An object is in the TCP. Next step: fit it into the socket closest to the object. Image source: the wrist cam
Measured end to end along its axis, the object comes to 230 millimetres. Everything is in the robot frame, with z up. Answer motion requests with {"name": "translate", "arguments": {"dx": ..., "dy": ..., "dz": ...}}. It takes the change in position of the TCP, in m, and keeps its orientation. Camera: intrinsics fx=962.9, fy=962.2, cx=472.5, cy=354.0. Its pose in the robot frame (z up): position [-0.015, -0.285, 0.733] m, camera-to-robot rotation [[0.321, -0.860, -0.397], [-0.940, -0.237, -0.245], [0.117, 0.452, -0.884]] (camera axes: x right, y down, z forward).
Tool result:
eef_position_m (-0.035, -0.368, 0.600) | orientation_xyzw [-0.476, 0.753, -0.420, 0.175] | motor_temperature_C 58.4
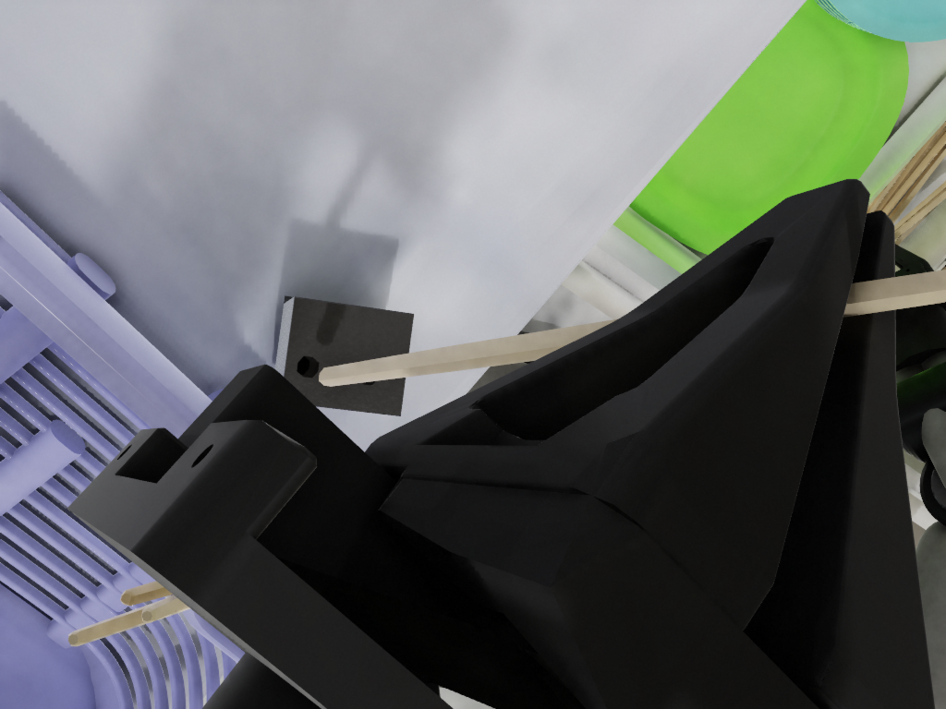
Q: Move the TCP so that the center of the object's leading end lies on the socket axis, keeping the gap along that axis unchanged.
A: {"name": "translate", "arguments": {"dx": 0.002, "dy": 0.005, "dz": -0.001}}
